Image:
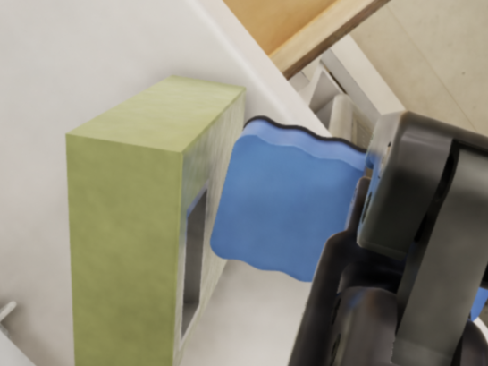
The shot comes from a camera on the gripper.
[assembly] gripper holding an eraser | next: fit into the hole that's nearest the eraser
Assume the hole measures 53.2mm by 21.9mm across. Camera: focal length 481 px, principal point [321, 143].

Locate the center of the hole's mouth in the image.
[194, 265]
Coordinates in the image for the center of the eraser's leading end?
[226, 182]
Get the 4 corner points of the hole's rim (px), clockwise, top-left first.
[207, 187], [199, 304], [180, 343], [187, 215]
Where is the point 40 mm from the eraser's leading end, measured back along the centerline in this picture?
[328, 211]
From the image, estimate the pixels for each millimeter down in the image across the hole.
2.8
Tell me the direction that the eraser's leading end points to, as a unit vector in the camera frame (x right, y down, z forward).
[-0.96, -0.28, -0.05]
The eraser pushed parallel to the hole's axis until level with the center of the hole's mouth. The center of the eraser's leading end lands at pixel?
[210, 179]
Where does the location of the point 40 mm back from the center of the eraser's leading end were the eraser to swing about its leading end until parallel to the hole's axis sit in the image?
[331, 199]
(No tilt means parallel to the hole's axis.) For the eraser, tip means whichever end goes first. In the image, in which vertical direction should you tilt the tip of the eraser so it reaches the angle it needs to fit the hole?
Down
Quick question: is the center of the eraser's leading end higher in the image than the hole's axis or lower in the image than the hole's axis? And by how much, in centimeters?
higher, 3.2 cm
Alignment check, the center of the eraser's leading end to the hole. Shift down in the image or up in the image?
down
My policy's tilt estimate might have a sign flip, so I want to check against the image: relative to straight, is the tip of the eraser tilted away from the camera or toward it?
The tip is tilted toward the camera.
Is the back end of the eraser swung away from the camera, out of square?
Yes
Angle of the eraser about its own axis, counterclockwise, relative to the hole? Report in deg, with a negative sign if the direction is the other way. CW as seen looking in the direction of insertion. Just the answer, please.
0
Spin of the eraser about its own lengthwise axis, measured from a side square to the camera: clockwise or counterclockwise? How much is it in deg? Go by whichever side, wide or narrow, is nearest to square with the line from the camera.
counterclockwise, 27°
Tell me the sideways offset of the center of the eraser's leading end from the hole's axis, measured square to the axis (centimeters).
3.2 cm
